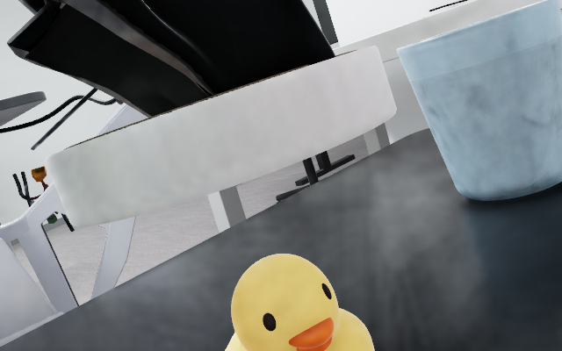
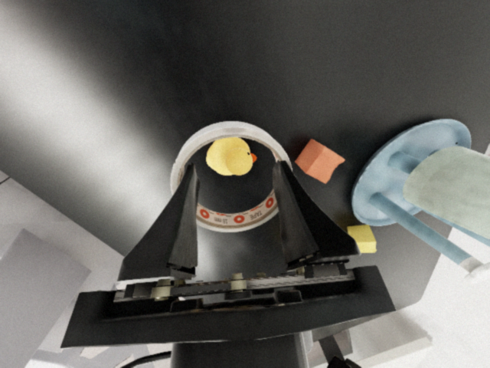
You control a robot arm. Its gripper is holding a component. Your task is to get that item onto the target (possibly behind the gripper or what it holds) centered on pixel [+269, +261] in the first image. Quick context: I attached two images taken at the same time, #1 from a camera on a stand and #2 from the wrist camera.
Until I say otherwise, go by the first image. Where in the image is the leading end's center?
[236, 164]
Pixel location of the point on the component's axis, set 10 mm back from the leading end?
[224, 129]
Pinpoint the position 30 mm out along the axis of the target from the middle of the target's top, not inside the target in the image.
[231, 151]
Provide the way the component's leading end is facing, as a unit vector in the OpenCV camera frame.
[0.32, 0.93, 0.15]
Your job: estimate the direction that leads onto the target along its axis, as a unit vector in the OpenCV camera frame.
[0.31, 0.94, 0.15]
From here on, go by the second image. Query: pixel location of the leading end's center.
[232, 177]
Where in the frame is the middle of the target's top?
[240, 166]
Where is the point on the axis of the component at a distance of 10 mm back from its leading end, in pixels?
[234, 183]
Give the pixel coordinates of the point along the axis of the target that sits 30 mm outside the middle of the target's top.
[245, 182]
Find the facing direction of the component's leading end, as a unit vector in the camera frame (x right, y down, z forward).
[-0.16, -0.51, 0.84]
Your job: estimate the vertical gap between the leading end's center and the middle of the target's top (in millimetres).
25.3
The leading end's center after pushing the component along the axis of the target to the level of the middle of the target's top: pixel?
[230, 165]
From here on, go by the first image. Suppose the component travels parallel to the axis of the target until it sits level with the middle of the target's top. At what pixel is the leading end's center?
[266, 250]
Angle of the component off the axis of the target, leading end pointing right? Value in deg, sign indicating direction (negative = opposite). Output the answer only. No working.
1
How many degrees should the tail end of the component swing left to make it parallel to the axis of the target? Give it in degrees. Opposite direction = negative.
-1
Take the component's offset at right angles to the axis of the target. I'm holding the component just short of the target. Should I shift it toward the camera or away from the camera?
I should shift it toward the camera.
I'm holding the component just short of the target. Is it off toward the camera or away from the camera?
It's off away from the camera.
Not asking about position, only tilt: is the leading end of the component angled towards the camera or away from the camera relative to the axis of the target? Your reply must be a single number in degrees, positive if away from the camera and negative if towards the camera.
0
